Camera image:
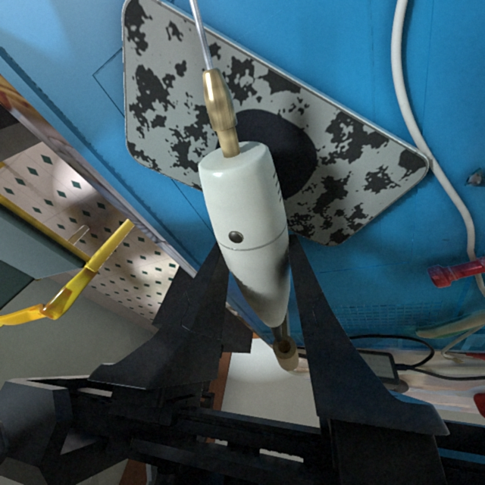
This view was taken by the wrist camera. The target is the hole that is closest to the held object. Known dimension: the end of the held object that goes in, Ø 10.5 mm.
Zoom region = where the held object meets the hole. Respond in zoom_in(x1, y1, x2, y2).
zoom_in(220, 280, 320, 380)
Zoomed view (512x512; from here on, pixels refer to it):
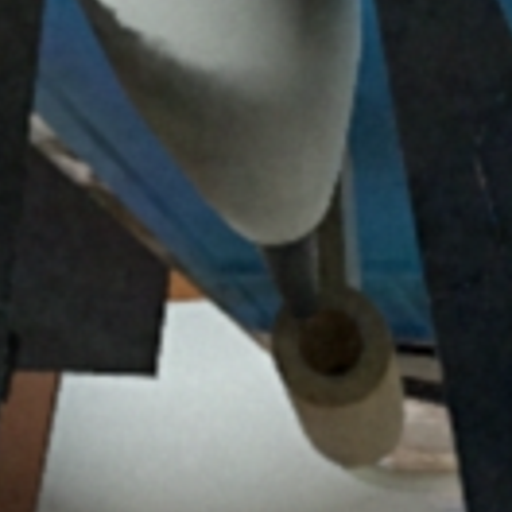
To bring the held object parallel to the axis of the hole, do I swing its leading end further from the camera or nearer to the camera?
further
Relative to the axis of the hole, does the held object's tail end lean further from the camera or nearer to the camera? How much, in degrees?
2° further
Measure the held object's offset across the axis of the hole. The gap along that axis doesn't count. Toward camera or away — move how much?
7.1 mm toward the camera.
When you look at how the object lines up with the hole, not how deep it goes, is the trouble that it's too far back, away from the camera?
Yes
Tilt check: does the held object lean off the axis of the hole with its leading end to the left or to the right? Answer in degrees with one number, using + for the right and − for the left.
-2
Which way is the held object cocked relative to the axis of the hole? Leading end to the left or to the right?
left
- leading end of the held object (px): (301, 301)
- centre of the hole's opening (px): (329, 342)
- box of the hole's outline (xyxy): [296, 307, 363, 377]
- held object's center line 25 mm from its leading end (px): (285, 237)
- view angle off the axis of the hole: 19°
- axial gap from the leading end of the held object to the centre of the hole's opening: 2.1 mm
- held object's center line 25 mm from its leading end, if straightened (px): (281, 244)
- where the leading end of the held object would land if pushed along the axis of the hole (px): (302, 306)
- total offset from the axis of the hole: 7.5 mm
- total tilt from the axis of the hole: 3°
